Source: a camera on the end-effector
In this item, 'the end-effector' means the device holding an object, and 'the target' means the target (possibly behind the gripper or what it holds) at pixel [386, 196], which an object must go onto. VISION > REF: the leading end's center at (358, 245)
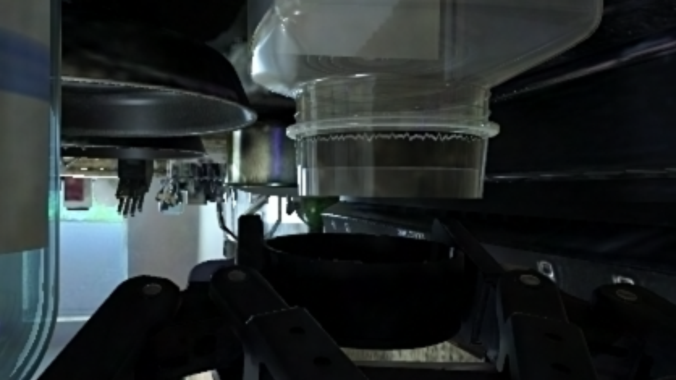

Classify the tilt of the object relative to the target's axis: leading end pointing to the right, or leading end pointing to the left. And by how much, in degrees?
1° right
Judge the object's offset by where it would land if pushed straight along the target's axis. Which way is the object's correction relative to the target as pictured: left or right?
Right
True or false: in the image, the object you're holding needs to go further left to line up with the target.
False
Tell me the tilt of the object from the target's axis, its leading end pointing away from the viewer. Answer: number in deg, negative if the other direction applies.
-3
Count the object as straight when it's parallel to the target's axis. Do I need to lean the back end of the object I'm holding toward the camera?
Yes.
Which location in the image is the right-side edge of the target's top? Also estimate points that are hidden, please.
(481, 197)
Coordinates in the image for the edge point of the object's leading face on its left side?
(262, 240)
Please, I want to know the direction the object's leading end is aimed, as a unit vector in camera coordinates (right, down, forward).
[0.02, -1.00, -0.07]
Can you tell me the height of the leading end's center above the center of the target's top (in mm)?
13.8
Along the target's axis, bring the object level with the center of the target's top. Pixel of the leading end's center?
(359, 195)
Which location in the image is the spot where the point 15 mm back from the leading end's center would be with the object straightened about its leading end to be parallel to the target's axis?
(357, 299)
